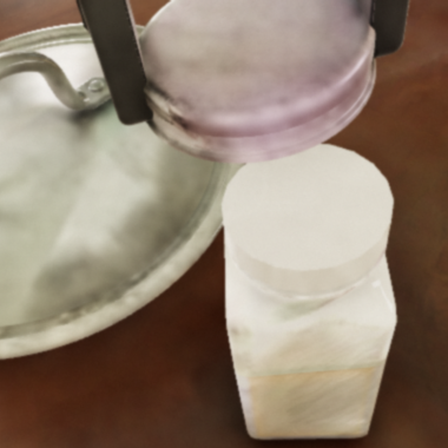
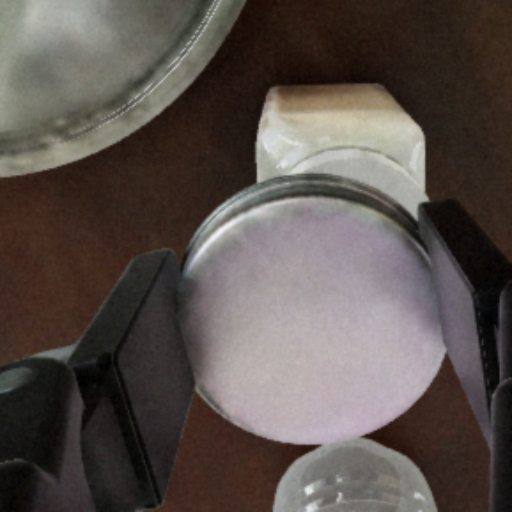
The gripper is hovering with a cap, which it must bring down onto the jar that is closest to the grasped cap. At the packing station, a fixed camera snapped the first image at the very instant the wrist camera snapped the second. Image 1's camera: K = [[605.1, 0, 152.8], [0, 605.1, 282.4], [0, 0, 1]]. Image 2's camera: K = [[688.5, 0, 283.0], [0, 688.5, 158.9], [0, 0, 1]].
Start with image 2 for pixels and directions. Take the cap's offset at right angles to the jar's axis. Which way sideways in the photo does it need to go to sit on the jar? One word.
right

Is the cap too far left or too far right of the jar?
left

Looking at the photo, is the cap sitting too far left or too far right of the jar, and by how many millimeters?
Too far left, 9.2 mm

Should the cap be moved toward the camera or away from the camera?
away from the camera

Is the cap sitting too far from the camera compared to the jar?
No
